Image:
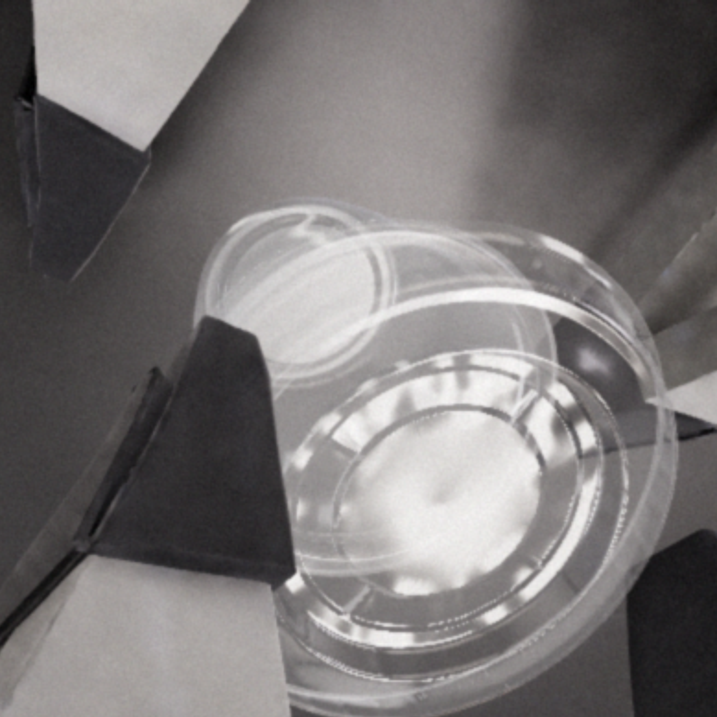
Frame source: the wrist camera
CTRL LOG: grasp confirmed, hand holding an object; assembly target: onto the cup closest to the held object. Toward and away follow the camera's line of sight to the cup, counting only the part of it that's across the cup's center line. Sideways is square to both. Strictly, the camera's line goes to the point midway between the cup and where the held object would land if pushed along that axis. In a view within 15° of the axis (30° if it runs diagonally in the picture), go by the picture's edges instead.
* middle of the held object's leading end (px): (425, 477)
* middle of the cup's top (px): (380, 412)
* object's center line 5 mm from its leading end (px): (443, 505)
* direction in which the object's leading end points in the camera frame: [-0.38, -0.44, 0.81]
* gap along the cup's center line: 26.8 mm
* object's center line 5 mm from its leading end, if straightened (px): (444, 506)
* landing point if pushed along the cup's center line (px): (342, 352)

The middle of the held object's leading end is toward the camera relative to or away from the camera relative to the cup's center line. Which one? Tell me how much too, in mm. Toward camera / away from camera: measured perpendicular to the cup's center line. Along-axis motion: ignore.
toward, 9.0 mm

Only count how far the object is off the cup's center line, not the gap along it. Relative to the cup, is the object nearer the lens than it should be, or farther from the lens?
Nearer

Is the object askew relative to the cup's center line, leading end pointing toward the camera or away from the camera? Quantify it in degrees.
away, 1 degree

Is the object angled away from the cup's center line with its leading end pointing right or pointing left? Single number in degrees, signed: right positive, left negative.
0
